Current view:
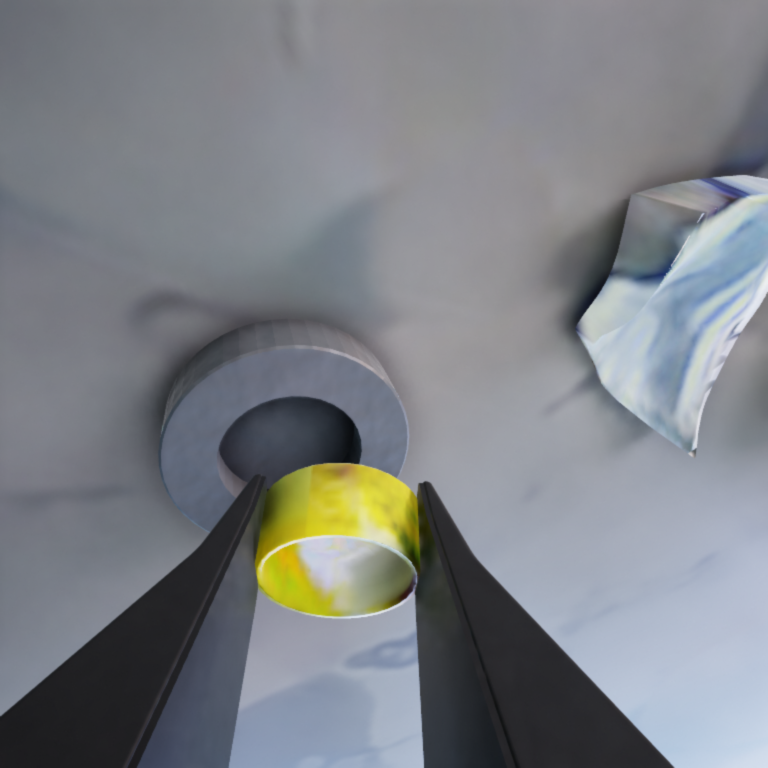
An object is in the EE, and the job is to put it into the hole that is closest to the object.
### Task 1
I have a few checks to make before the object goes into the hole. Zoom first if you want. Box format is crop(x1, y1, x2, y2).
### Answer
crop(200, 300, 580, 680)
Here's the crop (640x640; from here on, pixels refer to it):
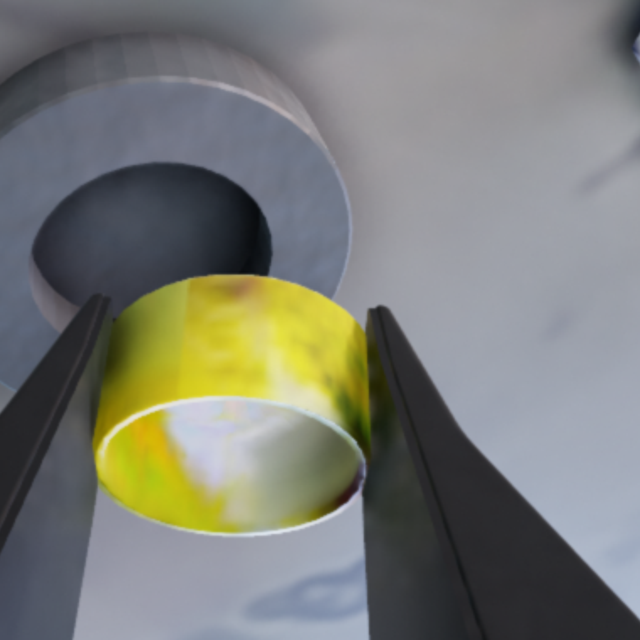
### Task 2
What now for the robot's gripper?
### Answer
Swing the object's back end 15 degrees right and 9 degrees closer to the camera, pivoting on its leading end. Move the object 9.8 mm left and 2.9 mm farther from the camera. Then push it straight in.
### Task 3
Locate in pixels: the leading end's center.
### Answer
(239, 356)
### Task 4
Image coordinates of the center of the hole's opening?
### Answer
(154, 265)
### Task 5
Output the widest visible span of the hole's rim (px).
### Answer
246
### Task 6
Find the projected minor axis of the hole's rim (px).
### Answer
191
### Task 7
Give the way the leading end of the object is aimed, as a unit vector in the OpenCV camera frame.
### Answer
[0.00, -0.65, 0.76]
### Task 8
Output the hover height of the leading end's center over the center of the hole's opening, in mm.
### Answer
29.4
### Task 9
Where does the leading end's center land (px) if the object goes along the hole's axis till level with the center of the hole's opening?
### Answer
(207, 239)
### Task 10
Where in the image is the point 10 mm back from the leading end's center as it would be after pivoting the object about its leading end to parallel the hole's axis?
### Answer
(253, 408)
